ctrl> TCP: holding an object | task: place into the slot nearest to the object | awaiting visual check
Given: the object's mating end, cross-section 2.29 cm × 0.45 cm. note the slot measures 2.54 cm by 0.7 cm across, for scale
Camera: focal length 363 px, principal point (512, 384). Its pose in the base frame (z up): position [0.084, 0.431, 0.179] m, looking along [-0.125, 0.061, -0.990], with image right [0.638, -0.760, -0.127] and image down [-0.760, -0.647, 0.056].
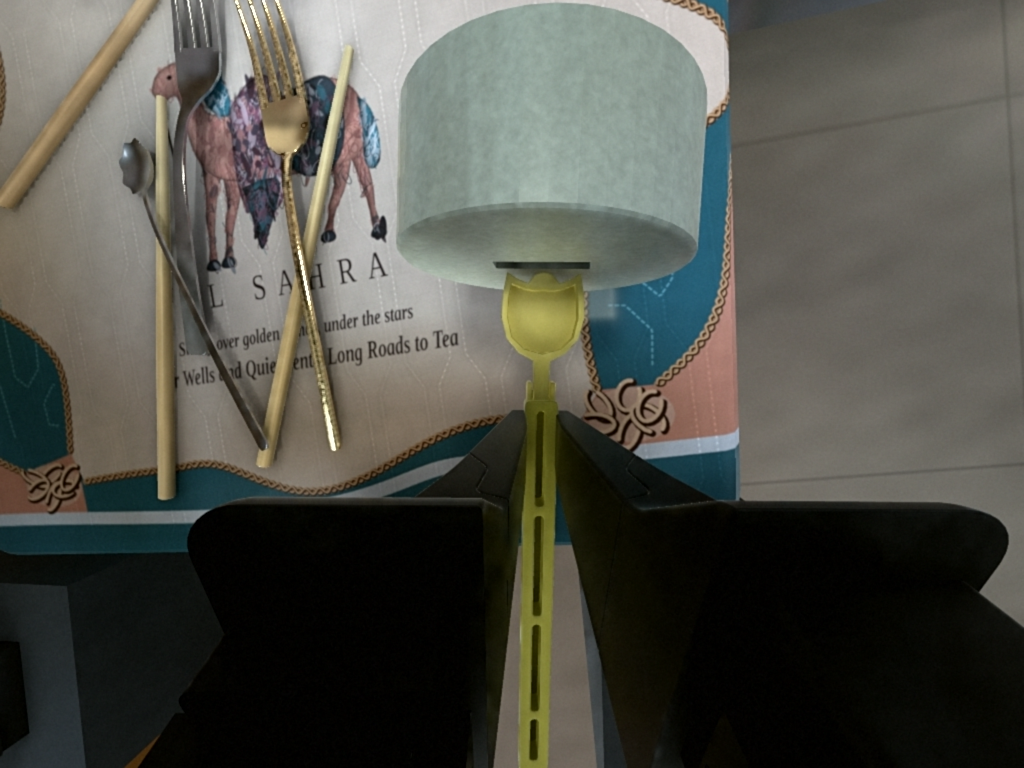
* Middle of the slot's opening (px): (541, 265)
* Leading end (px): (543, 273)
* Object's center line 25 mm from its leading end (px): (541, 364)
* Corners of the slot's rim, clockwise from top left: (492, 261), (592, 262), (589, 269), (496, 268)
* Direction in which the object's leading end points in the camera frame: [0.01, -0.99, -0.13]
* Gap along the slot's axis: 1 mm
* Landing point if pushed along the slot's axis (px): (543, 270)
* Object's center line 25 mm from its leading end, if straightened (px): (539, 364)

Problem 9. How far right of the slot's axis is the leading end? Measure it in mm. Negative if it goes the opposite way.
0

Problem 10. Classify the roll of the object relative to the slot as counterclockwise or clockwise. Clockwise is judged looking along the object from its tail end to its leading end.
Clockwise

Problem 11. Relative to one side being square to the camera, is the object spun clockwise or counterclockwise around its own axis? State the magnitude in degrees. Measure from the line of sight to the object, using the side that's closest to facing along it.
6° clockwise

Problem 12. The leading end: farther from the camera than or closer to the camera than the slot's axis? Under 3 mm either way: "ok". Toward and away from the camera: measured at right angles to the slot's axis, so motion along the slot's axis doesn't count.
Farther

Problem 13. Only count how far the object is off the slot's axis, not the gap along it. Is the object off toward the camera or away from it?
away

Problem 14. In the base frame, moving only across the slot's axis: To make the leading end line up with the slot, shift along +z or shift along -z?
+z

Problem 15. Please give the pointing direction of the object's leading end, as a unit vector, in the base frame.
[0.78, 0.62, 0.07]

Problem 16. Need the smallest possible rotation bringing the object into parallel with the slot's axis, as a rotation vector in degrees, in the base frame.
[-3, 3, -1]

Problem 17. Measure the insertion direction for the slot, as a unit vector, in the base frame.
[0.79, 0.61, 0.00]

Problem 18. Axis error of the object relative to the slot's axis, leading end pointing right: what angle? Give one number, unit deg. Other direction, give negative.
-1

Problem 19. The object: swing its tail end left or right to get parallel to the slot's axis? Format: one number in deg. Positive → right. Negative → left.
-1

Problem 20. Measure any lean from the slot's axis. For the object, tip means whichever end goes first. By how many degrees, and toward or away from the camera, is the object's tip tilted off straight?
4 degrees, toward the camera.

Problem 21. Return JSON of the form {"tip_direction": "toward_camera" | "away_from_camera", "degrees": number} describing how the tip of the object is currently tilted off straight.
{"tip_direction": "toward_camera", "degrees": 4}
